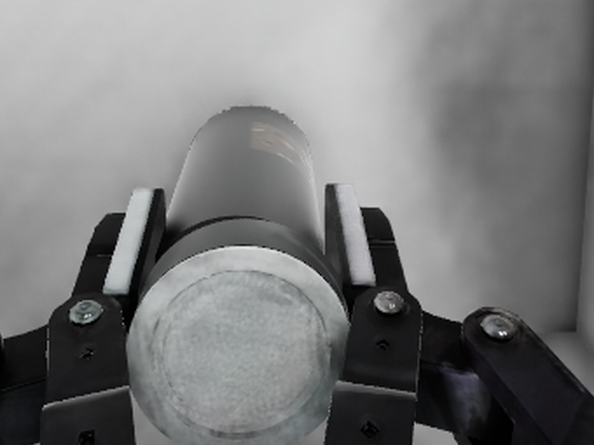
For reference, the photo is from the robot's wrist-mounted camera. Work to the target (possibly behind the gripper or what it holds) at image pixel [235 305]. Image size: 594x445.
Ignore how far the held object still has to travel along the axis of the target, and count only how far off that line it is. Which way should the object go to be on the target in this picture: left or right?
left
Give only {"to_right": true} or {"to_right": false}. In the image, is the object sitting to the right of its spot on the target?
{"to_right": true}
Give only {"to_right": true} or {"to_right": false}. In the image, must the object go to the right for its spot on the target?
{"to_right": false}
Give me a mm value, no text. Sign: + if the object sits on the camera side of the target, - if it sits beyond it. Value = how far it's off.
4.8
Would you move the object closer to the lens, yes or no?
No
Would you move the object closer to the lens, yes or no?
No
